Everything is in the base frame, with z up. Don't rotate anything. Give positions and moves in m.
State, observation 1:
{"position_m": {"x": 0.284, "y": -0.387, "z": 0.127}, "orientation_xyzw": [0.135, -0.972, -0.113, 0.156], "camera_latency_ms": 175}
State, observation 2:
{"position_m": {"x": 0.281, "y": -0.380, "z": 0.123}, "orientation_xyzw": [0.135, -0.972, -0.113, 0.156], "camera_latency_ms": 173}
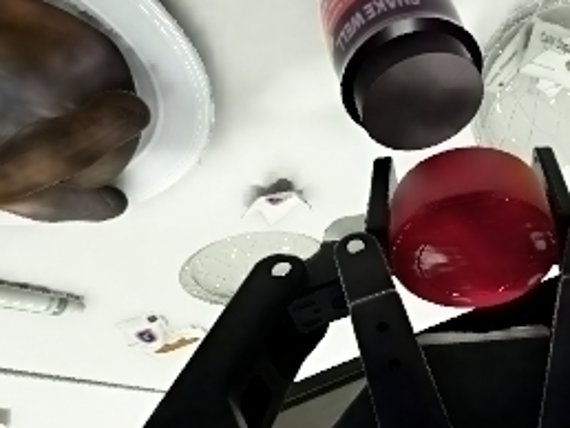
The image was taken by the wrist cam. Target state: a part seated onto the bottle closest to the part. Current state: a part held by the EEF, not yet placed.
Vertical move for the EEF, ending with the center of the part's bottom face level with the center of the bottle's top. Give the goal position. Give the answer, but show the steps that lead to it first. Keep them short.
Now at {"x": 0.281, "y": -0.380, "z": 0.123}
Move by {"x": 0.000, "y": 0.000, "z": -0.034}
x: 0.281 + 0.000 = 0.281
y: -0.380 + 0.000 = -0.380
z: 0.123 - 0.034 = 0.089
=> {"x": 0.281, "y": -0.380, "z": 0.089}
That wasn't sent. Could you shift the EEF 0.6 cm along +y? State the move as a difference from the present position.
{"x": 0.000, "y": 0.006, "z": 0.000}
